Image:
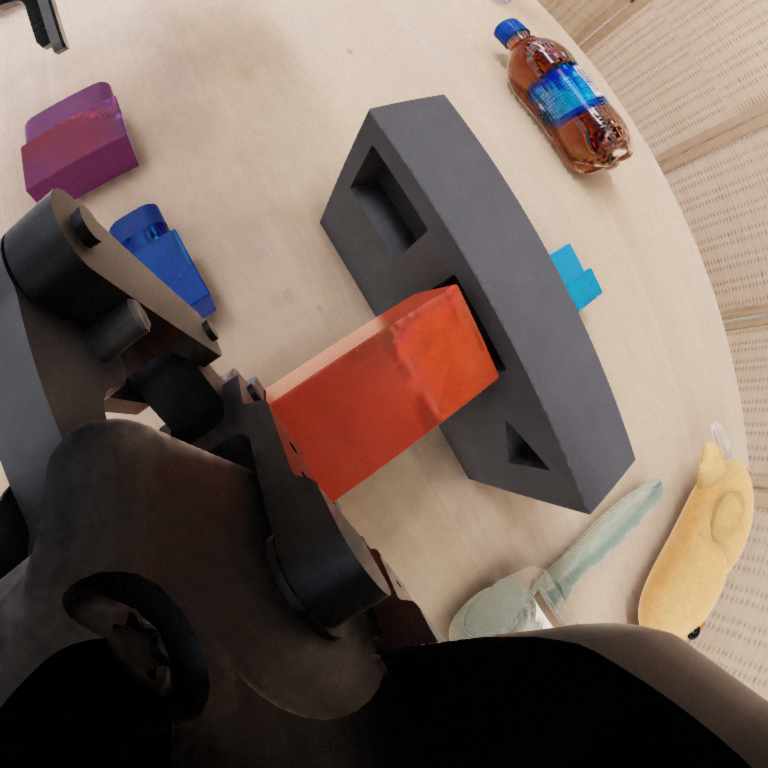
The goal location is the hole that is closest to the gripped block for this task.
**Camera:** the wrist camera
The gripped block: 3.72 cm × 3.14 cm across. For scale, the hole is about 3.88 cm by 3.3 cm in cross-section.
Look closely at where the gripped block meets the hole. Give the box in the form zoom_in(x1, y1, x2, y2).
zoom_in(210, 160, 610, 560)
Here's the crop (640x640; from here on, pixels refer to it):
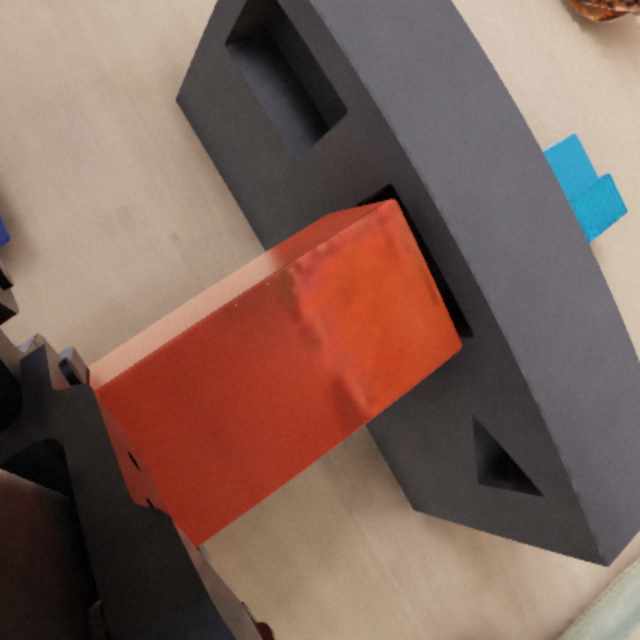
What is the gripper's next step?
Swing the gripped block's back end 3 deg toward the camera, pivoting on its leading end. Twist it 9 deg counterclockwise, as seen from its back end. Move the gripped block 2.6 mm away from the camera. Then slide it straight in.
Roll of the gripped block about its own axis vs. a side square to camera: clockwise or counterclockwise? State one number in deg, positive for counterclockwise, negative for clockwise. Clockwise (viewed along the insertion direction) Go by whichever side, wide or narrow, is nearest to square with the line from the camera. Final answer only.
-17
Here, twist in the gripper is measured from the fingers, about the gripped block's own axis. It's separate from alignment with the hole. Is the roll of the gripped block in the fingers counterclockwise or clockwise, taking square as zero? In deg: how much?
counterclockwise, 1 deg
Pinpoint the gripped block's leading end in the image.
[395, 274]
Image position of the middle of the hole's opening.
[397, 273]
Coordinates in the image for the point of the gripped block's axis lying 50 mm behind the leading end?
[220, 394]
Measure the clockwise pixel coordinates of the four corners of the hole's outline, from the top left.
[330, 220], [391, 182], [475, 336], [401, 346]
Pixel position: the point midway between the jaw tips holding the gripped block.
[95, 468]
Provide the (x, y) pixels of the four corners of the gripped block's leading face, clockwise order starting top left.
[329, 211], [396, 196], [467, 346], [393, 335]
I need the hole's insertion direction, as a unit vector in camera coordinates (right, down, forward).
[0.80, -0.52, 0.30]
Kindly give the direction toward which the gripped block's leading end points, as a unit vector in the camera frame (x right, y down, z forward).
[0.80, -0.55, 0.25]
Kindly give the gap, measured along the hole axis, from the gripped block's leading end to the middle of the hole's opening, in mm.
2.3 mm
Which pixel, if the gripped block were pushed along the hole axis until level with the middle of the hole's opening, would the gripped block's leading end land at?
[402, 270]
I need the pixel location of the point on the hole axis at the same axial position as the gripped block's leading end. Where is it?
[390, 277]
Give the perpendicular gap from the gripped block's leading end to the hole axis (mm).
2.6 mm
